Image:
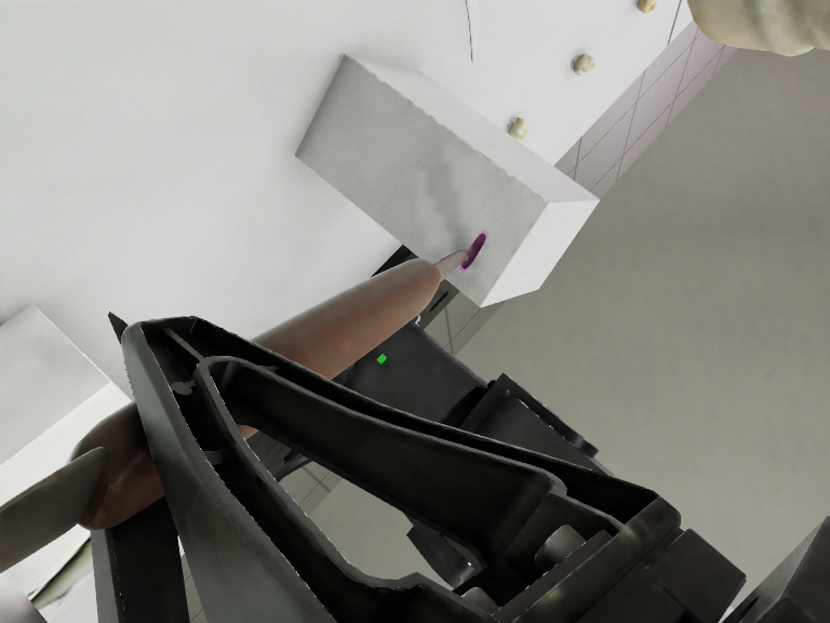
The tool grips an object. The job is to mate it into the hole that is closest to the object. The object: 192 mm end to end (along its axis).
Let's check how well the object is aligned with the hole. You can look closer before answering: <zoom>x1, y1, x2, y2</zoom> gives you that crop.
<zoom>380, 220, 490, 330</zoom>
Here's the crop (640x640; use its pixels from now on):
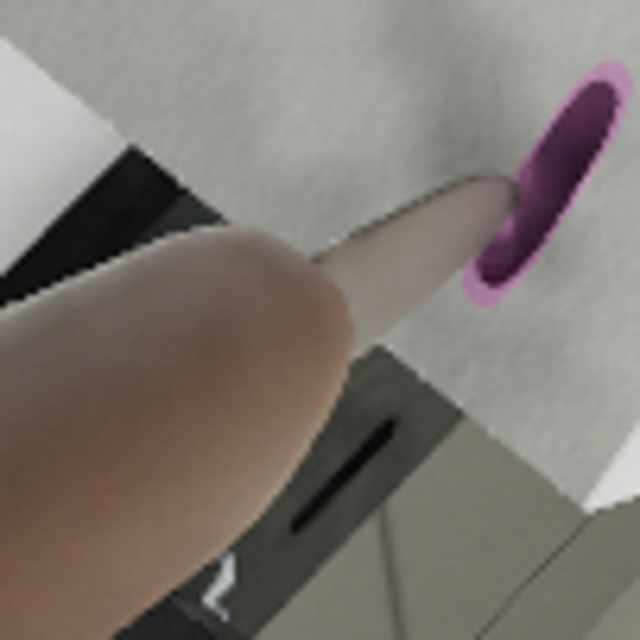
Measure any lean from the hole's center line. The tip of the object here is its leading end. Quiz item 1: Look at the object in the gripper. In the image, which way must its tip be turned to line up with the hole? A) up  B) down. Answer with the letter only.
B
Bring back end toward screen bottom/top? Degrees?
Toward screen top, 7°
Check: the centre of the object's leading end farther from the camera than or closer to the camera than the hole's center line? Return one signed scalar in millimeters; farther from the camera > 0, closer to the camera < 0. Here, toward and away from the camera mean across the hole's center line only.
2.5
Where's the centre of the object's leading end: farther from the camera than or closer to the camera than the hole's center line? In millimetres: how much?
2.5 mm farther
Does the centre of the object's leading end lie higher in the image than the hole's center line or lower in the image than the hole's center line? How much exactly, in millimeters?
0.9 mm lower
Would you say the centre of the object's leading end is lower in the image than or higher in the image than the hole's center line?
Lower
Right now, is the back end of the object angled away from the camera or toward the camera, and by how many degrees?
Toward the camera, 7 degrees
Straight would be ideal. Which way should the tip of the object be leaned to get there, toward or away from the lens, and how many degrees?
Toward the lens, 7°
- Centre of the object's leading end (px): [508, 208]
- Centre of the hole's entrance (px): [546, 184]
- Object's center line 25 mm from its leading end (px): [361, 296]
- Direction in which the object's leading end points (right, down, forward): [0.35, -0.24, 0.90]
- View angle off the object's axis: 20°
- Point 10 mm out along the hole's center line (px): [465, 198]
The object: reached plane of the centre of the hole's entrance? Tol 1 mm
Yes
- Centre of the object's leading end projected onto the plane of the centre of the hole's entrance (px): [508, 207]
